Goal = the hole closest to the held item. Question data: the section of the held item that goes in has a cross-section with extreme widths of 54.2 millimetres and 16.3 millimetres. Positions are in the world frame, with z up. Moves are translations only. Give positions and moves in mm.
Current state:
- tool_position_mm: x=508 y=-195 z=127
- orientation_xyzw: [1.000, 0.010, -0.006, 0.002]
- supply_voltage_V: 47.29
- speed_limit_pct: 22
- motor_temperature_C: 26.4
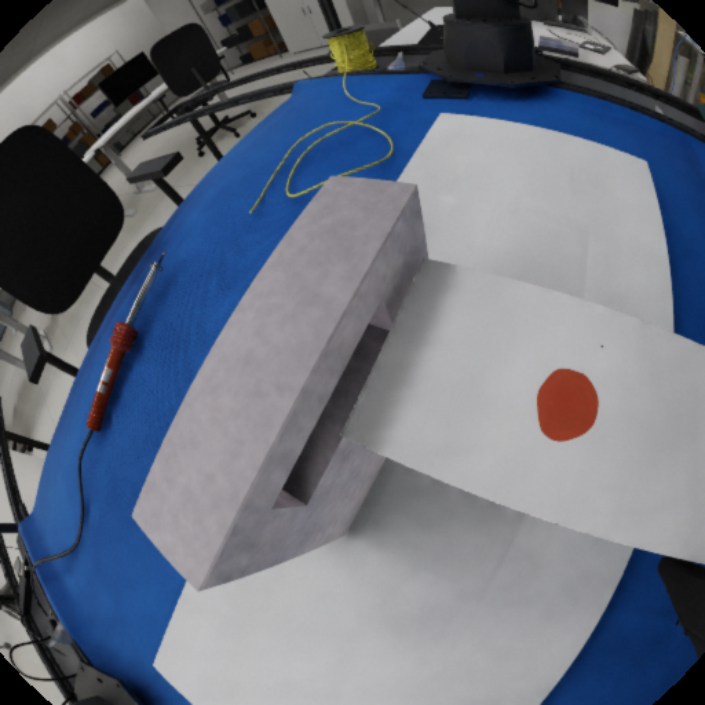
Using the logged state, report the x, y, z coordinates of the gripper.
x=508 y=-195 z=127
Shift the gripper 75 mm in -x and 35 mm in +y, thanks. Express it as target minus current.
x=-75 y=35 z=0
